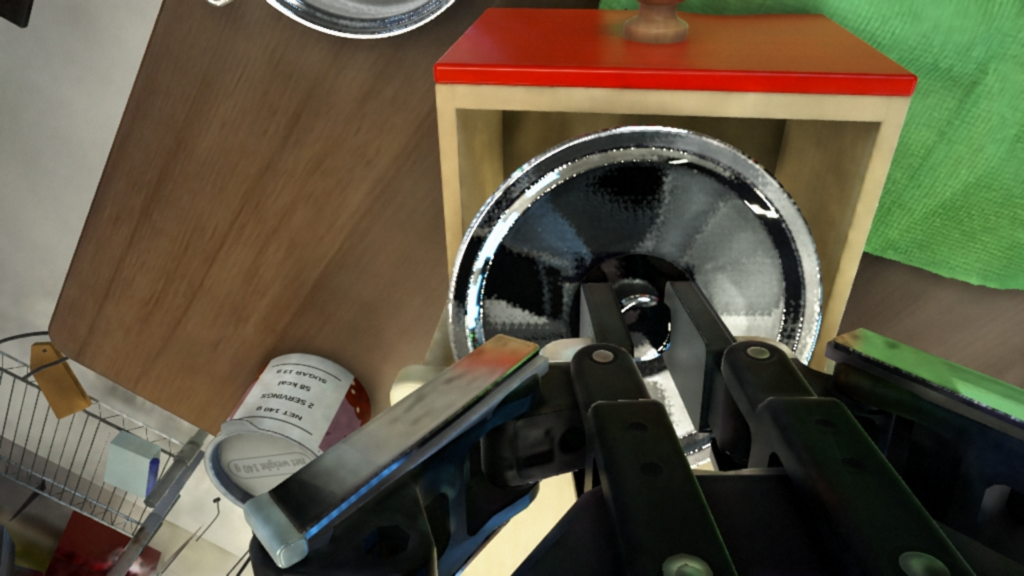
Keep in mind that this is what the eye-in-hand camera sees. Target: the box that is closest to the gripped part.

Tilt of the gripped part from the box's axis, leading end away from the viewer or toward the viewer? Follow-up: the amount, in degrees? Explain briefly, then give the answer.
Leading end at [632, 313]
10 mm back along its center line: [639, 326]
If it were straight, that would be at [632, 335]
The difference has a component of 8.0 px toward the viewer
At about 3.17 px/mm, that's 8.0 / 3.17 = 2.5 mm
Its rear end leans asin(2.5 / 10) = 14° that way, so its leading end points away from the viewer
Final answer: 14° away
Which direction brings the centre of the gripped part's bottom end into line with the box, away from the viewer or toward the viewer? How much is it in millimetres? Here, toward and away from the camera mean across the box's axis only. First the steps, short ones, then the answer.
Leading end at [632, 313], box at [639, 304]
Gap along the axis ≈ 14.4 mm
Pushed straight in, it lands at [631, 284]
Its miss has a component of 20.5 px toward the viewer
Scale that way ≈ 2.89 px/mm
Offset = 20.5 / 2.89 = 7.1 mm
Final answer: 7.1 mm away
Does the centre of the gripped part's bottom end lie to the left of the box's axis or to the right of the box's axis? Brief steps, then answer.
Leading end at [632, 313], box at [639, 304]
Gap along the axis ≈ 14.4 mm
Pushed straight in, it lands at [631, 284]
Its miss has a component of 7.1 px to the left
Scale that way ≈ 3.52 px/mm
Offset = 7.1 / 3.52 = 2.0 mm
Final answer: left
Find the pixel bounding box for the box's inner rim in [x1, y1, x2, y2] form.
[455, 108, 882, 456]
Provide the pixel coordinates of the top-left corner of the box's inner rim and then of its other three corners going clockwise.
[455, 108], [882, 121], [781, 456], [473, 429]
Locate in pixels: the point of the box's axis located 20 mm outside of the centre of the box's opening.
[641, 347]
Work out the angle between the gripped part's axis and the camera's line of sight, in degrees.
22
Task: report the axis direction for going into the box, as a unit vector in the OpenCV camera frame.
[0.13, -0.54, 0.83]
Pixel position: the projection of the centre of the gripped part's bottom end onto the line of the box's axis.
[640, 334]
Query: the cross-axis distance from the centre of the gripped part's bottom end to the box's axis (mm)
7.4
